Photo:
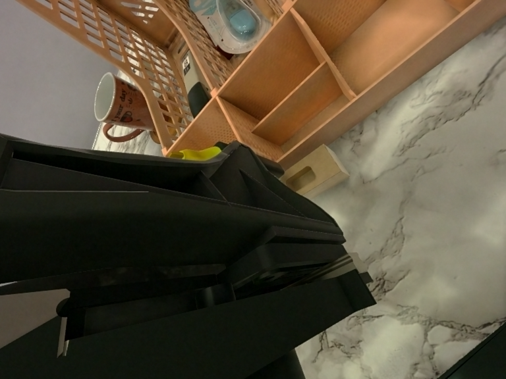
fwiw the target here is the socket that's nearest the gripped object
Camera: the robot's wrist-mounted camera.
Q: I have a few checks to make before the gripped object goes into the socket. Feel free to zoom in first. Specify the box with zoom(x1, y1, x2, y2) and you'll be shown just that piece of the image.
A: zoom(230, 130, 330, 230)
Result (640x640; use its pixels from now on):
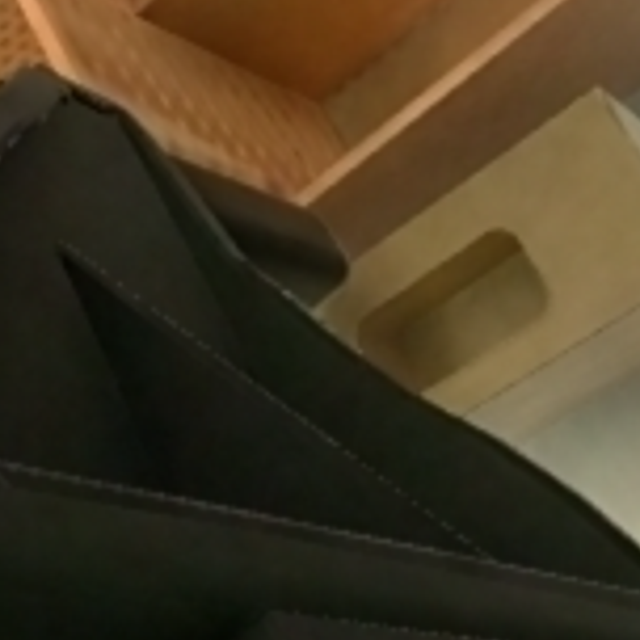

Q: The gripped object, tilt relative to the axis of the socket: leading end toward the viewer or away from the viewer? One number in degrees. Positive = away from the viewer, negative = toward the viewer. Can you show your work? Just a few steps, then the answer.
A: If it were straight, the gripped object would be seen about 31° from end-on
It's seen about 31° from end-on
Its back end leans 31 - 31 = 0°
Answer: 0

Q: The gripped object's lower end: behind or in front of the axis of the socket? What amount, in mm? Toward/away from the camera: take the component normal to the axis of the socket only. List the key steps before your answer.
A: Leading end at [275, 297], socket at [448, 317]
Gap along the axis ≈ 17.4 mm
Pushed straight in, it lands at [334, 311]
Its miss has a component of 111.5 px away from the viewer
Scale that way ≈ 6.42 px/mm
Offset = 111.5 / 6.42 = 17.4 mm
Answer: 17.4 mm behind

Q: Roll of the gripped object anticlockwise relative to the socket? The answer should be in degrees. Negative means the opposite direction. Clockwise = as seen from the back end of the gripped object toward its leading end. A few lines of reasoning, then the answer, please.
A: Across its leading end, its midline runs from [212, 351] to [341, 239]
Matched to the socket, that would run from [209, 345] to [345, 245]
So it's rolled about 5° anticlockwise
Answer: 5

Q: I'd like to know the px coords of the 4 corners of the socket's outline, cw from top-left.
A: [347, 327], [506, 218], [559, 305], [393, 412]

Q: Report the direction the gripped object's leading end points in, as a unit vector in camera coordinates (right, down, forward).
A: [0.58, 0.06, 0.81]

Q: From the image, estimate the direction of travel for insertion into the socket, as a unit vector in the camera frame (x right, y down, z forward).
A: [0.57, 0.07, 0.82]
